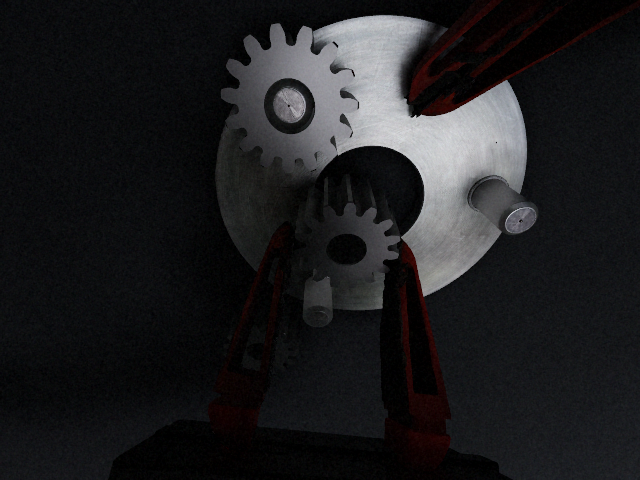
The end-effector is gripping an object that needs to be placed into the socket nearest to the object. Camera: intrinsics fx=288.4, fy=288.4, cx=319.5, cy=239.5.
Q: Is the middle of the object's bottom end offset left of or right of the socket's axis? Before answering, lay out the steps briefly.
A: Leading end at (343, 216), socket at (367, 203)
Gap along the axis ≈ 2.8 mm
Pushed straight in, it lands at (343, 214)
Its miss has a component of 25.6 px left
Scale that way ≈ 2.18 px/mm
Offset = 25.6 / 2.18 = 11.7 mm
Final answer: left
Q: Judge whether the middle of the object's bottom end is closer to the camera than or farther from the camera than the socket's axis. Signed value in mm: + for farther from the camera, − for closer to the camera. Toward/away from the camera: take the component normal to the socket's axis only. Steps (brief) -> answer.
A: Leading end at (343, 216), socket at (367, 203)
Gap along the axis ≈ 2.8 mm
Pushed straight in, it lands at (343, 214)
Its miss has a component of 5.3 px farther from the camera
Scale that way ≈ 1.93 px/mm
Offset = 5.3 / 1.93 = 2.7 mm
Final answer: 2.7
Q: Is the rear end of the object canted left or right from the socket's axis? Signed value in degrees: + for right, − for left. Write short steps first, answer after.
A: Leading end at (343, 216)
20 mm back along its center line: (345, 242)
If it were straight, that would be at (347, 239)
The difference has a component of 1.8 px left
At about 2.48 px/mm, that's 1.8 / 2.48 = 0.7 mm
Its rear end leans asin(0.7 / 20) = 2° that way, so its leading end points right
Final answer: -2
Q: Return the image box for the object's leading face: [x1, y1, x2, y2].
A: [298, 173, 390, 252]
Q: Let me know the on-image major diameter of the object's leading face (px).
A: 92
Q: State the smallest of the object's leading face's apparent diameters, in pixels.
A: 79
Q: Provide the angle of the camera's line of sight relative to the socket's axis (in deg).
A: 26
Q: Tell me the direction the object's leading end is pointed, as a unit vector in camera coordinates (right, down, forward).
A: [0.03, -0.58, 0.81]
